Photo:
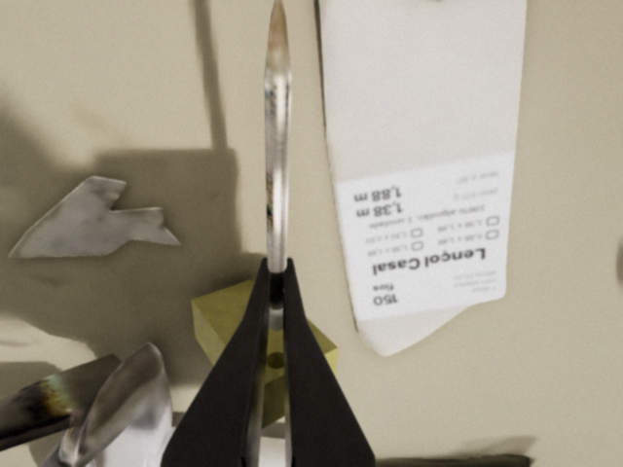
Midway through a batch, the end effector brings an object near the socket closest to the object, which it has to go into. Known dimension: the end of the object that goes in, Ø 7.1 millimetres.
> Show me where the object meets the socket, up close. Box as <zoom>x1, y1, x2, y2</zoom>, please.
<zoom>210, 250, 350, 390</zoom>
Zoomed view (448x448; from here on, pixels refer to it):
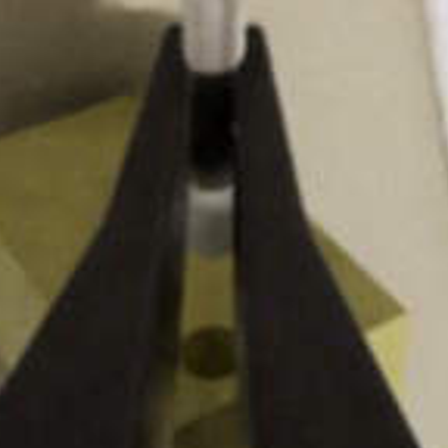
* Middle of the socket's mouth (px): (213, 352)
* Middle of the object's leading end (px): (212, 237)
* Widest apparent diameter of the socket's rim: 72 px
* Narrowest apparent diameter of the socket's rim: 53 px
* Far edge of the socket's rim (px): (213, 325)
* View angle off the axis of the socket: 44°
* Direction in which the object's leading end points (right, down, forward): [-0.06, 0.74, 0.67]
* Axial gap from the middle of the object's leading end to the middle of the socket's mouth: 21.9 mm
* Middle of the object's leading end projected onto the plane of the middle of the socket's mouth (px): (210, 355)
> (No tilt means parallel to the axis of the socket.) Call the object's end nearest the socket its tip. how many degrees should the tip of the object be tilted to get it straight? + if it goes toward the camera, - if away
+13°
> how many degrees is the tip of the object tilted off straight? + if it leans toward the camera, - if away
-13°
